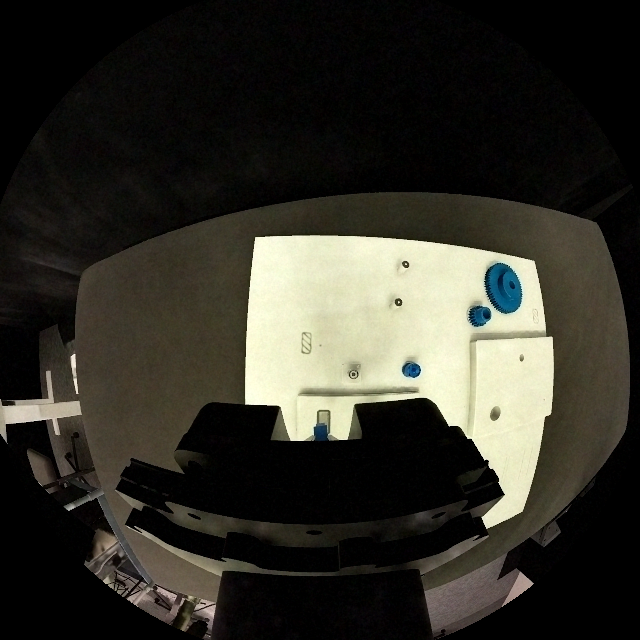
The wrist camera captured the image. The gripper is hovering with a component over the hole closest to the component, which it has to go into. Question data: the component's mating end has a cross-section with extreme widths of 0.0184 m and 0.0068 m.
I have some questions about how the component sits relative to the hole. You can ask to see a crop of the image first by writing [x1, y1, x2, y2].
[270, 370, 370, 470]
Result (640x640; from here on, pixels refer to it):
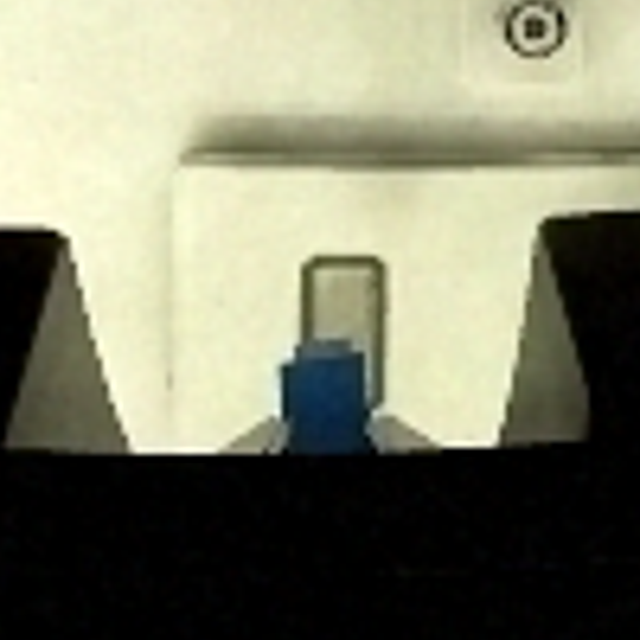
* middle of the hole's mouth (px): (343, 335)
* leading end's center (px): (330, 409)
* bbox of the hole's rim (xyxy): [315, 270, 371, 399]
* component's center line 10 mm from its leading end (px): (332, 441)
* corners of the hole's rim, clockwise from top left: (317, 270), (371, 270), (369, 399), (315, 399)

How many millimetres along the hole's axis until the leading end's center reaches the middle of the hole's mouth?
Hard to tell from this far: probably 23 to 46 mm. A closer look would settle it.
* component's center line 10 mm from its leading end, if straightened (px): (330, 436)
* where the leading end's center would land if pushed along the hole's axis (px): (331, 334)

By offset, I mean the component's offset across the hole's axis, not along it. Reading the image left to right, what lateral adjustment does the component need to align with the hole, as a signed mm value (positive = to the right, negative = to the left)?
+1.7 mm

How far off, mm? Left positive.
1.7 mm

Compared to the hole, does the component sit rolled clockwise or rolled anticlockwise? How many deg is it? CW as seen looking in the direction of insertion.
anticlockwise, 8°

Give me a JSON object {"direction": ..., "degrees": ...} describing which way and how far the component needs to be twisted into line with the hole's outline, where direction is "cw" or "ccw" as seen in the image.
{"direction": "cw", "degrees": 8}
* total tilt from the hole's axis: 4°
